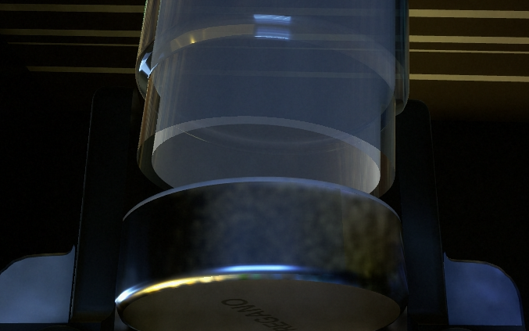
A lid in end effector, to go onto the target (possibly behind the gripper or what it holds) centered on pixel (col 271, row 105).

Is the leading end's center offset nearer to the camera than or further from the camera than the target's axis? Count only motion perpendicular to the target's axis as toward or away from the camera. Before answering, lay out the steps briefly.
Leading end at [262, 233], target at [271, 105]
Gap along the axis ≈ 18.9 mm
Pushed straight on, it lands at [270, 127]
Its miss has a component of 22.4 px further from the camera
Scale that way ≈ 2.74 px/mm
Offset = 22.4 / 2.74 = 8.2 mm
Answer: Further
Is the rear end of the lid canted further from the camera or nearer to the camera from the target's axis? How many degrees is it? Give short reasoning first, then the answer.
If it were straight, the lid would be seen about 73° from end-on
It's seen about 70° from end-on
Its rear end leans 73 - 70 = 3° nearer to the camera, so its leading end points further from the camera
Answer: Nearer, 3°
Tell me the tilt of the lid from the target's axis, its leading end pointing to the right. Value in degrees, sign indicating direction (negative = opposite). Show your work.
Leading end at [262, 233]
10 mm back along its center line: [262, 295]
If it were straight, that would be at [257, 295]
The difference has a component of 5.0 px to the right
At about 6.47 px/mm, that's 5.0 / 6.47 = 0.8 mm
Its rear end leans asin(0.8 / 10) = 5° that way, so its leading end points to the left
Answer: -5
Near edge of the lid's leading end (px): [266, 175]
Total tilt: 5°
